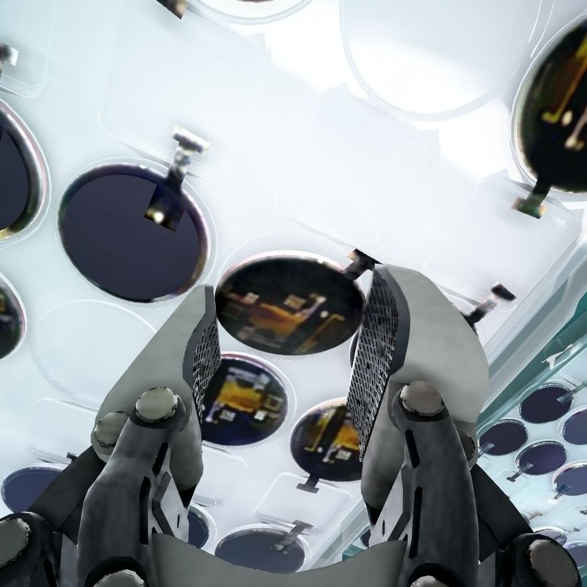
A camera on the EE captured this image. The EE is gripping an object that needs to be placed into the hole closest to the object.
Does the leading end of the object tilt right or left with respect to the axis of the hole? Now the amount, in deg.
Right, 1°
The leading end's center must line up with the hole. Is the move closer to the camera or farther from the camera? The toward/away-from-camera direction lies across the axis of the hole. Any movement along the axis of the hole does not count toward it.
Farther
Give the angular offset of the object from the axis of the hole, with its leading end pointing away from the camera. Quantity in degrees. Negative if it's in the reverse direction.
-18
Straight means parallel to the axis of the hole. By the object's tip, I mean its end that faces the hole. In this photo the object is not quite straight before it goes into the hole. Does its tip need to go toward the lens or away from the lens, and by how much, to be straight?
Away from the lens, 18°
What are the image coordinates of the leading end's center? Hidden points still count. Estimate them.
[290, 305]
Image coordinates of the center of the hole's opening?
[289, 298]
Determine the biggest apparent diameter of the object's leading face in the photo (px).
150 px
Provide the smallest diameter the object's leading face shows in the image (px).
100 px
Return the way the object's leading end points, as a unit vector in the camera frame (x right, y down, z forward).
[0.04, -0.73, 0.68]
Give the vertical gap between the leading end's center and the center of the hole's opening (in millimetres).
9.1 mm
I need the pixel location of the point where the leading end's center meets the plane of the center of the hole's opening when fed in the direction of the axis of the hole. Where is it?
[290, 290]
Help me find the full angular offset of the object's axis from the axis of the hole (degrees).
18°
